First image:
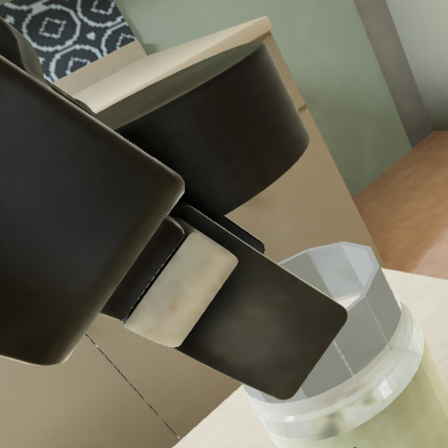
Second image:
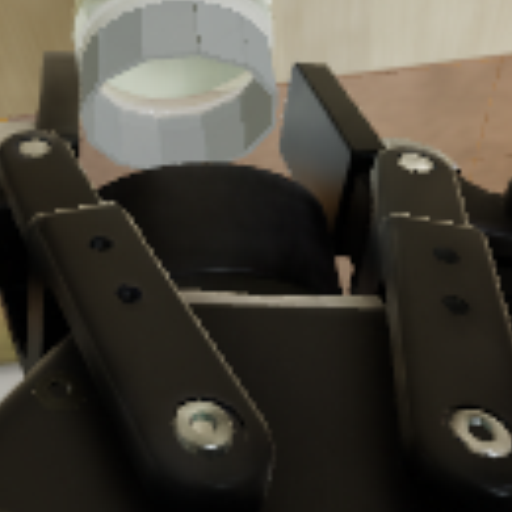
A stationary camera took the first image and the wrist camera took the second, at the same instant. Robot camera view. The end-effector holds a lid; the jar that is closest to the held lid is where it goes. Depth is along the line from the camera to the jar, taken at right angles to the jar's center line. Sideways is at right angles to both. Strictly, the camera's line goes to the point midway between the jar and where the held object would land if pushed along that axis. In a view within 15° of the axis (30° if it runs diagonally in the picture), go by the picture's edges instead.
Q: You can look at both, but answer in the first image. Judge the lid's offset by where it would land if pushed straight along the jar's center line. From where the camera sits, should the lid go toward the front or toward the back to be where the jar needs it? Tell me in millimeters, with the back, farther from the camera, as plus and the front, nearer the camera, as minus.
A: +1.5 mm
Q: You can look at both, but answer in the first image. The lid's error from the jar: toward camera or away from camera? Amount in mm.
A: Toward camera, 1.5 mm.
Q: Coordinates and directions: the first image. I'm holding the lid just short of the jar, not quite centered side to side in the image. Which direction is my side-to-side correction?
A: Rightward.
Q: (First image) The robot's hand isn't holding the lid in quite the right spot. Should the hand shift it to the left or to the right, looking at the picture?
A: It should shift it to the right.
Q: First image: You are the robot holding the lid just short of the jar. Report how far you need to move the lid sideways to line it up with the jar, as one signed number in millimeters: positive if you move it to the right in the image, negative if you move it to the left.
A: +5.1 mm
